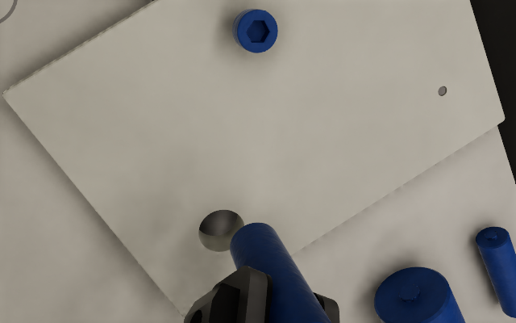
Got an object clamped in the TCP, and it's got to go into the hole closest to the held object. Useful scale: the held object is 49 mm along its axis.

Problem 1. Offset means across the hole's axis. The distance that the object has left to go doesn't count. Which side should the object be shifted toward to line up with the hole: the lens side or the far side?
the far side
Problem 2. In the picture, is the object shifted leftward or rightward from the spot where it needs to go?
It's shifted rightward.
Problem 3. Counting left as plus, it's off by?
-8.2 mm
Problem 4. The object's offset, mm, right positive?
8.2 mm
